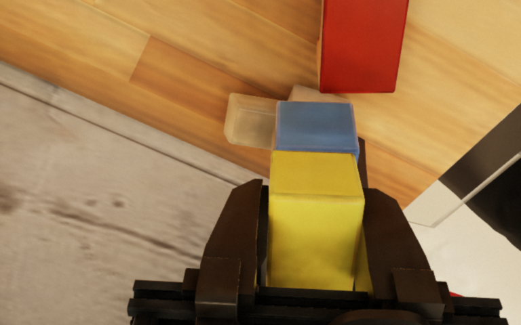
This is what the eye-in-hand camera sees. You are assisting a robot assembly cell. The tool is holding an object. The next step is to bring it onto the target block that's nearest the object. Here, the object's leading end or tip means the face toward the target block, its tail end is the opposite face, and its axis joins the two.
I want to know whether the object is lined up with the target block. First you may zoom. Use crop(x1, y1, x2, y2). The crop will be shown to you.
crop(200, 100, 420, 320)
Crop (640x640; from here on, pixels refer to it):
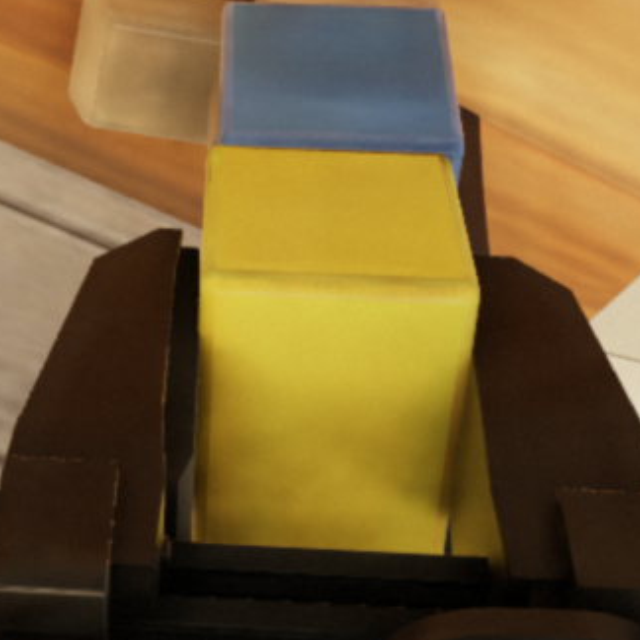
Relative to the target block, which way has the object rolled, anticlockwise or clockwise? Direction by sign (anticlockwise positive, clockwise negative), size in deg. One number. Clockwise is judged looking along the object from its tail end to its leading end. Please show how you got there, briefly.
Across its leading end, its midline runs from (200, 348) to (424, 358)
Matched to the target block, that would run from (200, 347) to (424, 359)
So it's rolled about 1° anticlockwise
Final answer: 1
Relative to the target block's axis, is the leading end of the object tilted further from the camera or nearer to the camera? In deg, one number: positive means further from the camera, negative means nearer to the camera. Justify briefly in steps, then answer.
Leading end at (312, 353)
20 mm back along its center line: (317, 458)
If it were straight, that would be at (317, 481)
The difference has a component of 20.3 px nearer to the camera
At about 5.56 px/mm, that's 20.3 / 5.56 = 3.7 mm
Its tail end leans asin(3.7 / 20) = 11° that way, so its leading end points further from the camera
Final answer: 11
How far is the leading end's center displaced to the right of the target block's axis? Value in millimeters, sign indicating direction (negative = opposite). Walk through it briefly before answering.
Leading end at (312, 353), target block at (324, 322)
Gap along the axis ≈ 5.5 mm
Pushed straight on, it lands at (310, 321)
Its miss has a component of 13.2 px to the left
Scale that way ≈ 7.91 px/mm
Offset = 13.2 / 7.91 = 1.7 mm
Final answer: -1.7
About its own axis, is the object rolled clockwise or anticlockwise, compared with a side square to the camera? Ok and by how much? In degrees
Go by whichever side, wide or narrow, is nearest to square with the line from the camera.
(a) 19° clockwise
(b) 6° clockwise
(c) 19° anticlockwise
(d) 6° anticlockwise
b
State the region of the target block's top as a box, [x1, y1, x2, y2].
[203, 137, 471, 474]
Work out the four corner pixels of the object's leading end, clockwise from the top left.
(207, 139), (450, 148), (402, 537), (194, 528)
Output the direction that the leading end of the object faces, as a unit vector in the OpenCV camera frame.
[0.04, -0.51, 0.86]
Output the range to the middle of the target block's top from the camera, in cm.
20.3 cm
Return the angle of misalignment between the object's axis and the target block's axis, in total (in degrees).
11
